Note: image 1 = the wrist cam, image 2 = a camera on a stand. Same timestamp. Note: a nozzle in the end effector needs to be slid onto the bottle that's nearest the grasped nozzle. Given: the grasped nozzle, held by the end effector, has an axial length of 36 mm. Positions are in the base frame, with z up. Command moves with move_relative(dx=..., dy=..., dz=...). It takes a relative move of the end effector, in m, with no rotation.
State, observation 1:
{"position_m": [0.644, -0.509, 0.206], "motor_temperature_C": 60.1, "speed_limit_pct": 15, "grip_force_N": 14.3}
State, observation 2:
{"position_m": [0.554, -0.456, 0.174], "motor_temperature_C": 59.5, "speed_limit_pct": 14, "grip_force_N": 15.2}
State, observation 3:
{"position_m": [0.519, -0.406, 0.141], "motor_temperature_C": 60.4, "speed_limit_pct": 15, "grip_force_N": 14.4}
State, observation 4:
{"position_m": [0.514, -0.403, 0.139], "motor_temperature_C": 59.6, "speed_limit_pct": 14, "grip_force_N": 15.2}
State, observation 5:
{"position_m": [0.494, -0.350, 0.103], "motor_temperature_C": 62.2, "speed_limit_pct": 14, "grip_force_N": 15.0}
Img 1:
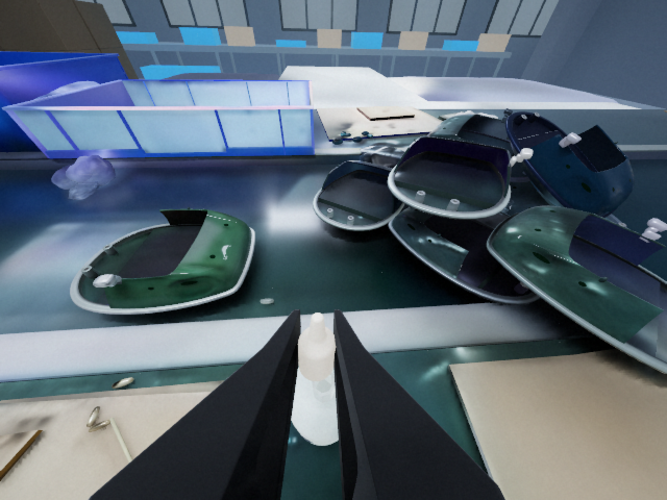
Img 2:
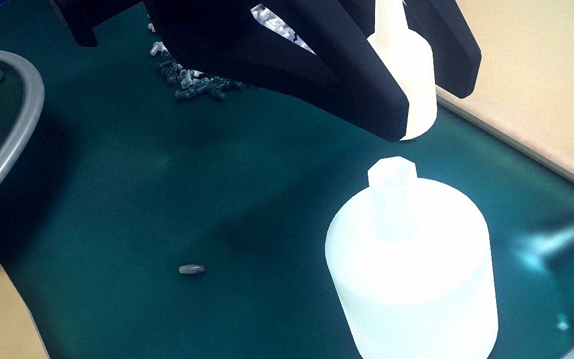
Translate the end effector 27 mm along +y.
move_relative(dx=0.000, dy=0.027, dz=0.000)
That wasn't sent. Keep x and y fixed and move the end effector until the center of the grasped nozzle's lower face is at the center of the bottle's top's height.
move_relative(dx=0.000, dy=0.000, dz=-0.021)
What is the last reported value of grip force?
15.0 N
